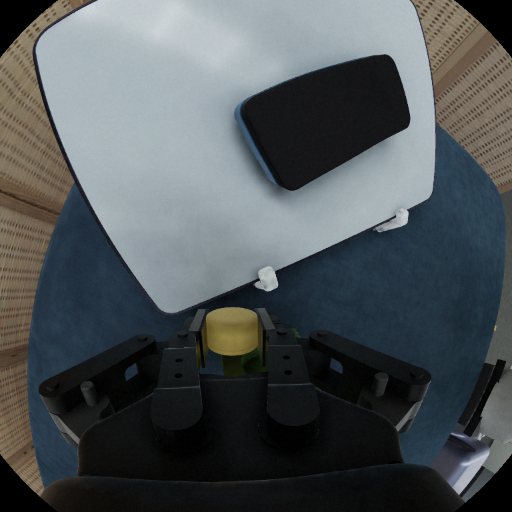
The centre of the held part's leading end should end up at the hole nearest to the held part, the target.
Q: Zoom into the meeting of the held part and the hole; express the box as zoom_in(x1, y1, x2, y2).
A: zoom_in(150, 270, 330, 450)
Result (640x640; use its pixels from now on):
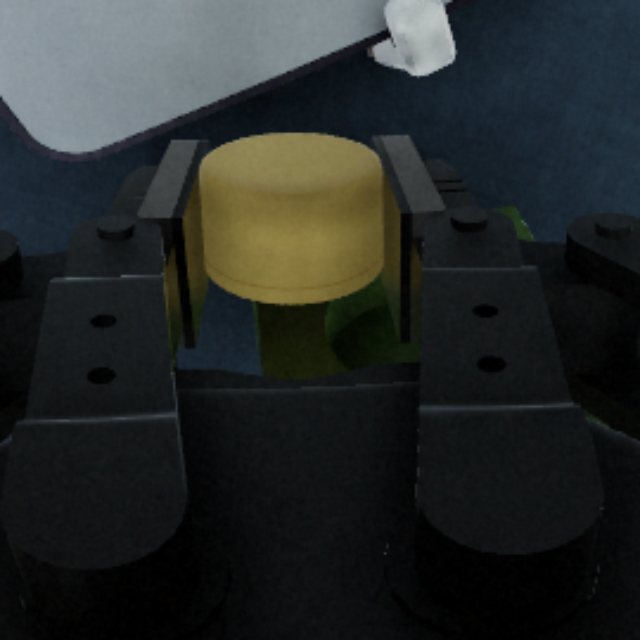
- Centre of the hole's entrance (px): (421, 322)
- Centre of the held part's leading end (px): (294, 259)
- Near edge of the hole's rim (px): (428, 395)
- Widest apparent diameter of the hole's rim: 193 px
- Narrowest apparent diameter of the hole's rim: 134 px
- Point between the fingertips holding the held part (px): (292, 202)
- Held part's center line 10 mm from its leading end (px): (292, 207)
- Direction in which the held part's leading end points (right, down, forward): [0.00, 0.99, 0.10]
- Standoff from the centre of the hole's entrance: 10.6 mm
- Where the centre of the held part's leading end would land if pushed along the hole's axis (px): (296, 302)
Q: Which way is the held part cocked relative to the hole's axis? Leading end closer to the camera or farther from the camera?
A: Closer
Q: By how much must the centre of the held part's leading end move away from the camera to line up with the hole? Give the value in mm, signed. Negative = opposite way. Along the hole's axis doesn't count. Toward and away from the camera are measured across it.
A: -4.7
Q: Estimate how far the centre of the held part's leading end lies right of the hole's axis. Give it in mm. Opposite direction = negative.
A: -22.0
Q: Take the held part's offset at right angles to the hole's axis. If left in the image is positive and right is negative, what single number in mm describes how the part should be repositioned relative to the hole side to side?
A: -22.0 mm
